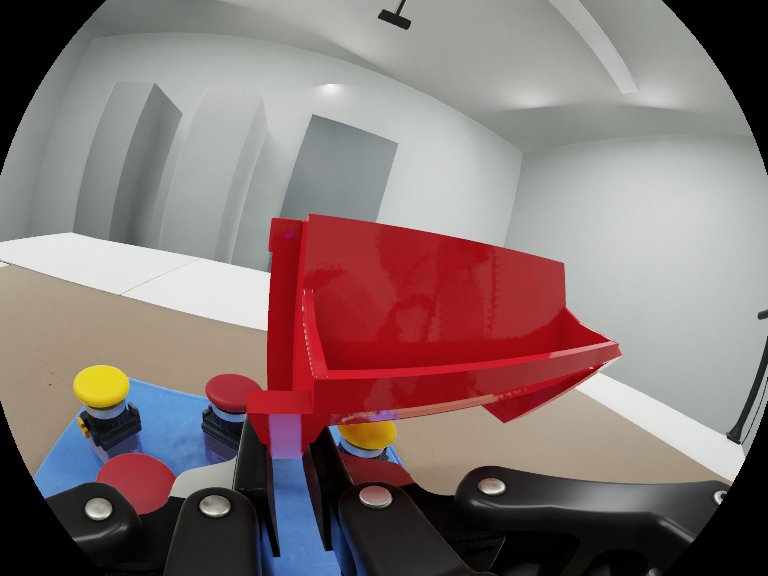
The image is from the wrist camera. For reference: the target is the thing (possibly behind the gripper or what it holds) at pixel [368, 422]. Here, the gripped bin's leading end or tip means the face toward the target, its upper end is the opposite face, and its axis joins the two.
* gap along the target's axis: 37.5 mm

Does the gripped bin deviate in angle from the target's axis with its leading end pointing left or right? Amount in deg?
right, 8 degrees

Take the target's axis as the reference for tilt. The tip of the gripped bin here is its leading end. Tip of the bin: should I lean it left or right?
Left.
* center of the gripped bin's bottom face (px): (367, 369)

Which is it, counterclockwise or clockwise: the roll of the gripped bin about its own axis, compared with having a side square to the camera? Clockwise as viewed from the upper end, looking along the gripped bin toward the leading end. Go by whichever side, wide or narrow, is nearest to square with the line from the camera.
counterclockwise
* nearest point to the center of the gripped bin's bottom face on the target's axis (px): (384, 373)
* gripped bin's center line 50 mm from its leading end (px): (377, 285)
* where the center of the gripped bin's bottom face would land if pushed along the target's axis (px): (353, 418)
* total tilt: 8 degrees
